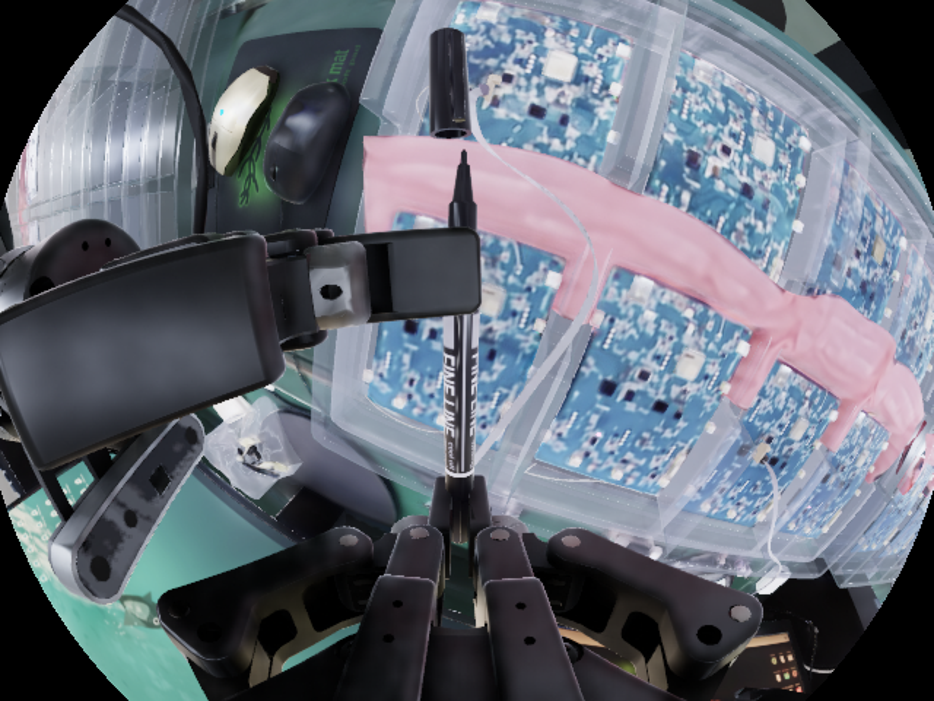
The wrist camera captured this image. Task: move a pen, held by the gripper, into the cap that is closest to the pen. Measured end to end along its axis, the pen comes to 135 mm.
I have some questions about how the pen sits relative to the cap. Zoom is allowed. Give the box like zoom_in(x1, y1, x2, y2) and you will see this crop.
zoom_in(380, 110, 530, 260)
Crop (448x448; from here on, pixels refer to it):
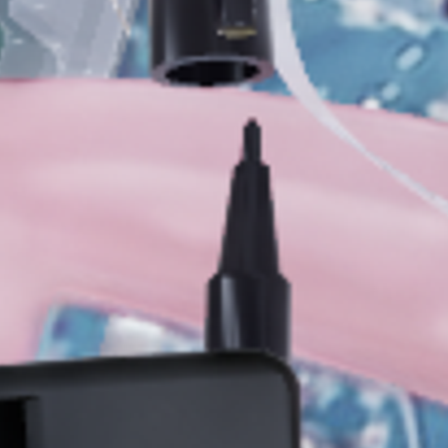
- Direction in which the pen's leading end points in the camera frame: [0.02, -0.94, -0.34]
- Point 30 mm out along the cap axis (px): [225, 403]
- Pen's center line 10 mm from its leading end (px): [249, 227]
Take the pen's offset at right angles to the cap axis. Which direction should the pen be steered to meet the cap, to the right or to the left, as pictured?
It should be steered to the left.
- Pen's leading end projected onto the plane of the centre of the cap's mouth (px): [250, 71]
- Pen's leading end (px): [252, 118]
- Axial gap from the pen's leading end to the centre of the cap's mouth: 4.5 mm
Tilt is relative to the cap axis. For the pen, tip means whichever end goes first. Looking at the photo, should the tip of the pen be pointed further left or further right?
It should be pointed further left.
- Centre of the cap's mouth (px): [212, 72]
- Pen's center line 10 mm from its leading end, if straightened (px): [256, 227]
